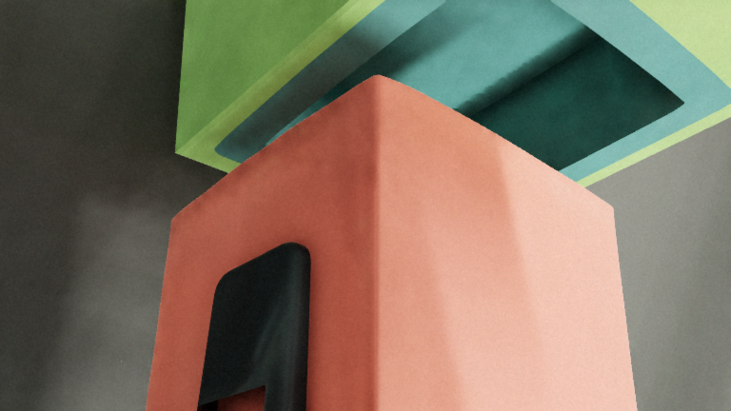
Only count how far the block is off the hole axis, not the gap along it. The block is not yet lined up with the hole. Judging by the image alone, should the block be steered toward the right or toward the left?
Toward the right

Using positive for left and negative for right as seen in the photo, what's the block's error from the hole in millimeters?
+20.1 mm

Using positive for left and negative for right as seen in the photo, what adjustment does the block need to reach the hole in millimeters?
-20.1 mm

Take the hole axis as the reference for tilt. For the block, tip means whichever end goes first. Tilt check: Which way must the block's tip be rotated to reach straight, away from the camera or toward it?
The tip must be rotated 2° toward the camera.

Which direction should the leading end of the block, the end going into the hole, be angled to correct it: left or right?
left

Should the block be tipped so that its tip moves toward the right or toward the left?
Its tip should move toward the left.
